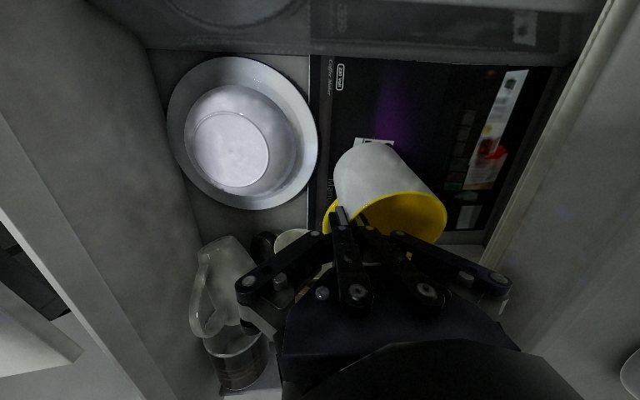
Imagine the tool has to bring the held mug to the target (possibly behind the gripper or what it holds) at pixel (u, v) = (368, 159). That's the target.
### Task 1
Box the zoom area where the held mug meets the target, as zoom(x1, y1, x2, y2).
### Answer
zoom(210, 0, 510, 300)
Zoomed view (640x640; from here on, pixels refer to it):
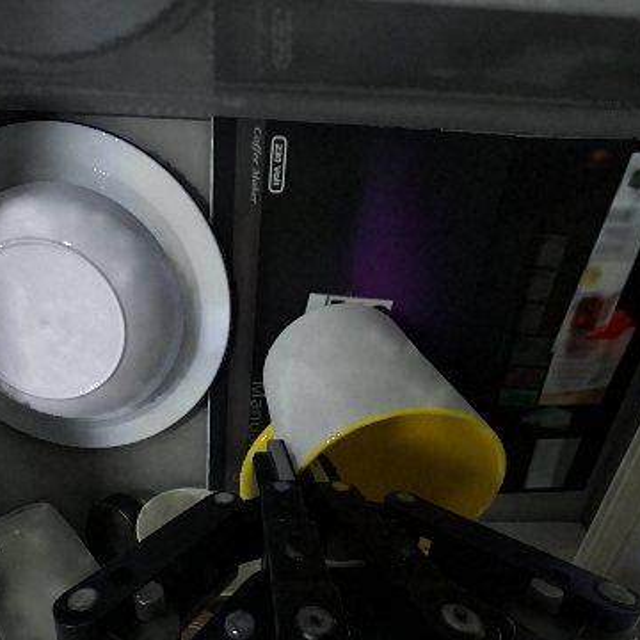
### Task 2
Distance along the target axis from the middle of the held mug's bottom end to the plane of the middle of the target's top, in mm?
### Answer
Hard to tell at this size: probably 12 to 38 mm. A closer look would help.
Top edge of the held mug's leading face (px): (345, 302)
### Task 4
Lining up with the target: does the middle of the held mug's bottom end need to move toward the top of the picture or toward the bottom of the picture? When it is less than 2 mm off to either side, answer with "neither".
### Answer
Up
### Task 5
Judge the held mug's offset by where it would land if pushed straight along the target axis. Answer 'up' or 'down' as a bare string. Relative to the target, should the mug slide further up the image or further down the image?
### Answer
up
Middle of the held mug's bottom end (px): (333, 371)
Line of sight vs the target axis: 22°
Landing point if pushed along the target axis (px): (325, 362)
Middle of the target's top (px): (337, 341)
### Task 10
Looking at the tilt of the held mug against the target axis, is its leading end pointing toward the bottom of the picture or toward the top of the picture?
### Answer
Up
